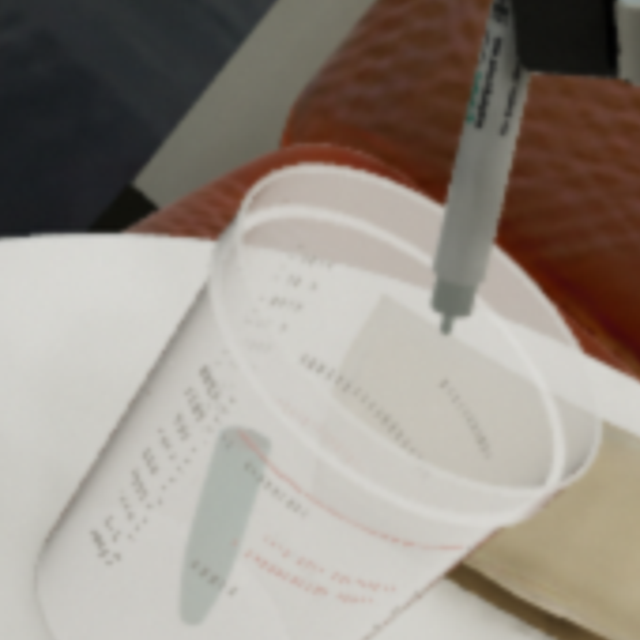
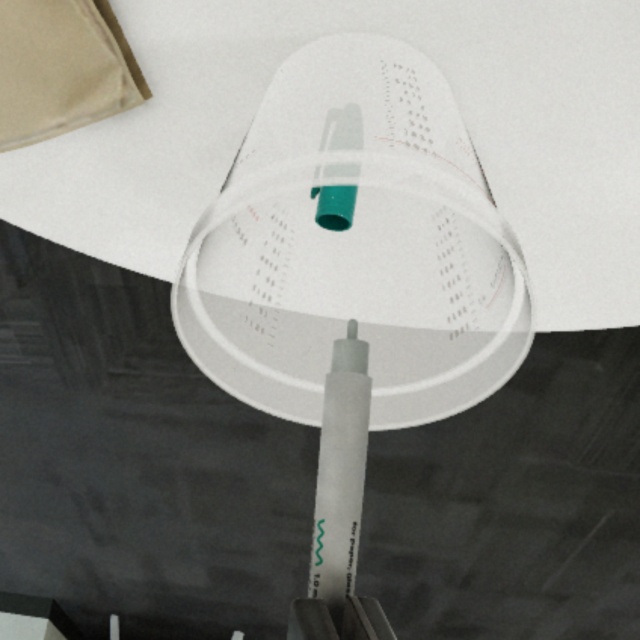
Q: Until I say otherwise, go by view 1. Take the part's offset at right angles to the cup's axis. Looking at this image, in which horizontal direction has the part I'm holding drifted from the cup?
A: To the right.

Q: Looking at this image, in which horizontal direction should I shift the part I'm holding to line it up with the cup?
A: To the left.

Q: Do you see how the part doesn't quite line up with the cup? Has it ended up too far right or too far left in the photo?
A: It's ended up too far right.

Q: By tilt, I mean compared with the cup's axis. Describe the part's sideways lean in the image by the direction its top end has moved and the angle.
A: Left, 25°
